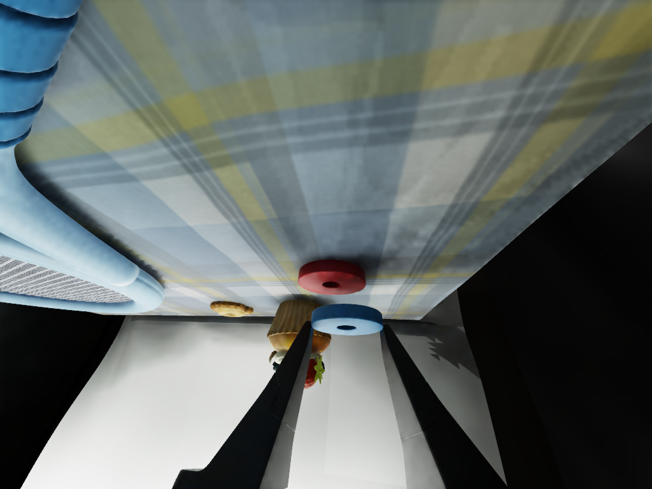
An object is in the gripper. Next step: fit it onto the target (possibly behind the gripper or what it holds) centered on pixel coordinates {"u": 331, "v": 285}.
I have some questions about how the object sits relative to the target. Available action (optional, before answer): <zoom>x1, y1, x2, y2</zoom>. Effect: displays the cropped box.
<zoom>250, 210, 440, 400</zoom>
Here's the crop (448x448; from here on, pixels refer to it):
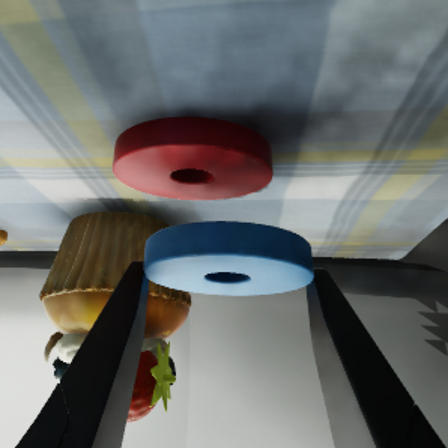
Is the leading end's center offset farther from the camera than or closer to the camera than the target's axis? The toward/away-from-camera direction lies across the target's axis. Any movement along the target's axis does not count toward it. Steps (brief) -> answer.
Leading end at (227, 247), target at (192, 177)
Gap along the axis ≈ 16.7 mm
Pushed straight on, it lands at (226, 187)
Its miss has a component of 9.0 px farther from the camera
Scale that way ≈ 1.17 px/mm
Offset = 9.0 / 1.17 = 7.7 mm
So: Farther
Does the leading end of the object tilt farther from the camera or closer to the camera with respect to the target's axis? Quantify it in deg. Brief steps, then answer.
If it were straight, the object would be seen about 78° from end-on
It's seen about 74° from end-on
Its rear end leans 78 - 74 = 4° closer to the camera, so its leading end points farther from the camera
So: 4° farther
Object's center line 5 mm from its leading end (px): (227, 266)
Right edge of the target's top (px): (273, 179)
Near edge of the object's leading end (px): (230, 220)
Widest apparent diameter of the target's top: 162 px
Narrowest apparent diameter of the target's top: 55 px
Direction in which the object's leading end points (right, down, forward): [0.05, -0.82, 0.57]
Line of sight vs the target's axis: 71°
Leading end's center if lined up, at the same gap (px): (189, 239)
